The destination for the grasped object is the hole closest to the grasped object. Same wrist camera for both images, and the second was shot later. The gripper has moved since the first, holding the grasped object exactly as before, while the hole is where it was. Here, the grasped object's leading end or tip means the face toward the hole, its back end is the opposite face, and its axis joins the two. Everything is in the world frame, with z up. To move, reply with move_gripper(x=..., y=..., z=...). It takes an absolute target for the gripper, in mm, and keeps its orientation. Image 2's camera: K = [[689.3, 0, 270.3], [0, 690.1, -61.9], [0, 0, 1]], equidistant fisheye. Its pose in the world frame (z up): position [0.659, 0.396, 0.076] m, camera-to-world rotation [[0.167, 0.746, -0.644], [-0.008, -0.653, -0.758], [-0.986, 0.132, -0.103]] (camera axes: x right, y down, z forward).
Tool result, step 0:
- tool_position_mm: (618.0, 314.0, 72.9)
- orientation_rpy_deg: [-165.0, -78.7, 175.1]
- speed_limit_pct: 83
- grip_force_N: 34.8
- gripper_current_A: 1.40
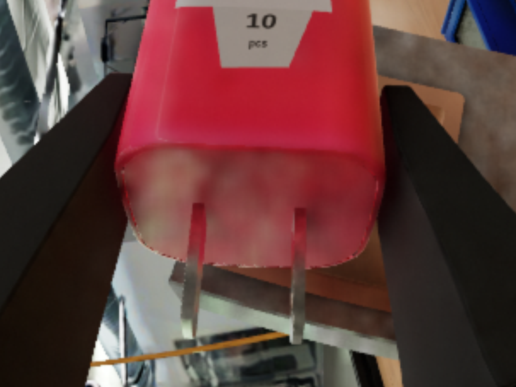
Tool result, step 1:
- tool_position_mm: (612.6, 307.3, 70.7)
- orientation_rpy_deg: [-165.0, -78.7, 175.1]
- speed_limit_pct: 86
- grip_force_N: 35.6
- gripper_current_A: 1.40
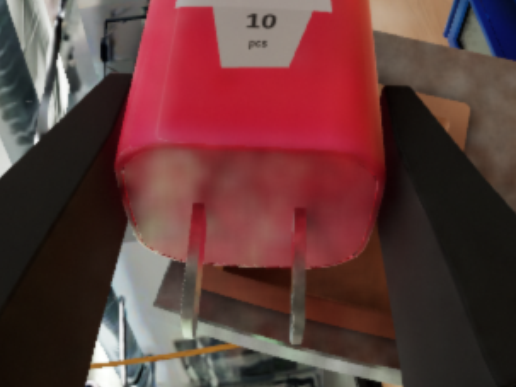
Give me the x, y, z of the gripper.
(612.6, 307.3, 70.7)
